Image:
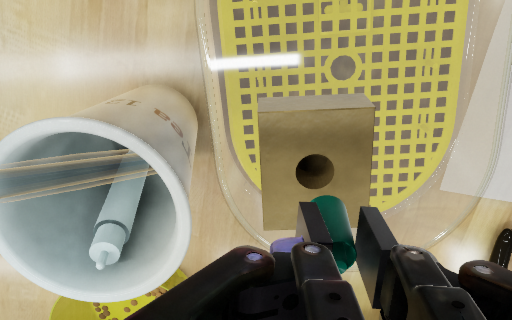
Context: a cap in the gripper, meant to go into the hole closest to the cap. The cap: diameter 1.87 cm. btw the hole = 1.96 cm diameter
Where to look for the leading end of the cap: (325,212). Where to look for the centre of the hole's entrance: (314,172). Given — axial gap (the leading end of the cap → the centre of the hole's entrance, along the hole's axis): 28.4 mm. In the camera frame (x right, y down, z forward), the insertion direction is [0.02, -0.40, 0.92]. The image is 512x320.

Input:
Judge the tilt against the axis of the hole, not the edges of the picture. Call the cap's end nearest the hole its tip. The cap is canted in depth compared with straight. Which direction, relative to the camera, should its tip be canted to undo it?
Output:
Away from the camera

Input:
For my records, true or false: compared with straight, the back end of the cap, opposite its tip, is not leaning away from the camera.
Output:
False

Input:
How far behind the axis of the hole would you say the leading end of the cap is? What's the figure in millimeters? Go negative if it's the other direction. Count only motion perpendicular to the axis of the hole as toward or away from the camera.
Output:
7.3
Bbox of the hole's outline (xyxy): [295, 154, 334, 189]
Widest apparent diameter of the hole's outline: 39 px
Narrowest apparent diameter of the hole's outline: 35 px
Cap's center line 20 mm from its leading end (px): (331,240)
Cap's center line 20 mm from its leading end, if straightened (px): (331,237)
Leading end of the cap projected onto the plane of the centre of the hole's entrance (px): (318,184)
